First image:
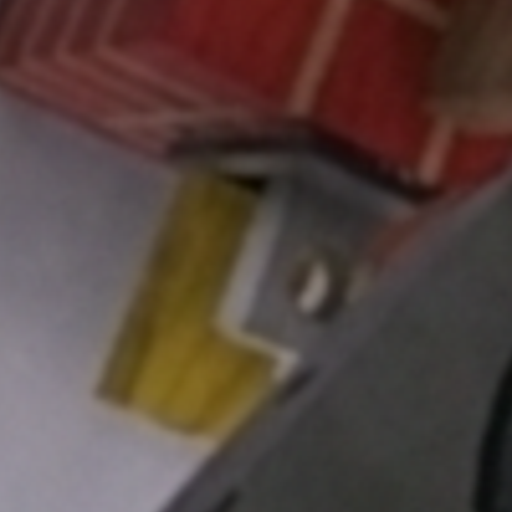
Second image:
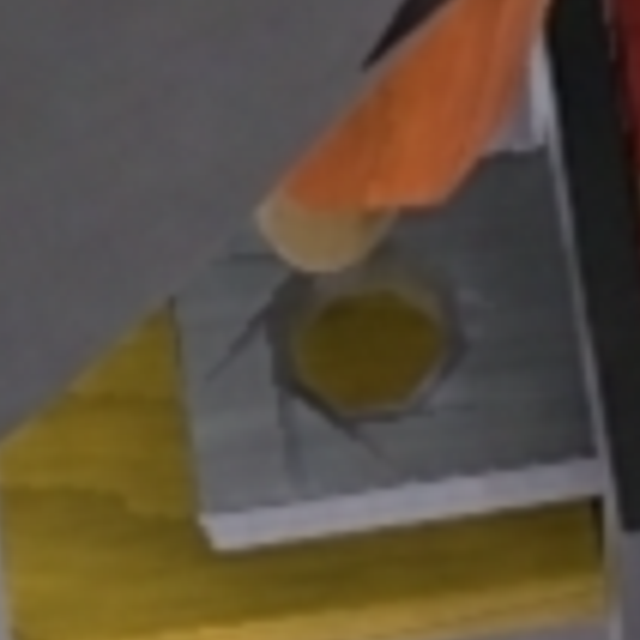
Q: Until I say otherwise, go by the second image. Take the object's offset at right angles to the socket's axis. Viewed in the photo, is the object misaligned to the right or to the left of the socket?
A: Left
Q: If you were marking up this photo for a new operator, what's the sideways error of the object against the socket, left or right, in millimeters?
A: Left, 1.3 mm
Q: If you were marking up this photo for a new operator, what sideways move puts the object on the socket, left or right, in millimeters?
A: Right, 1.3 mm
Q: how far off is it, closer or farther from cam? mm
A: farther, 1.2 mm
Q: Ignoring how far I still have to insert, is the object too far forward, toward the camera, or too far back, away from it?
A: It's too far back.
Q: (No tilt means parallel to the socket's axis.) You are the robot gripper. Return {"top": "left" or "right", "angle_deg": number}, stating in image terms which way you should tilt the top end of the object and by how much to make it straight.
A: {"top": "left", "angle_deg": 11}
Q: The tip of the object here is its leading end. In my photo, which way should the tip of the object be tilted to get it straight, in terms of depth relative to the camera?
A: Away from the camera
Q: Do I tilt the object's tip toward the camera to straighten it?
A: No.
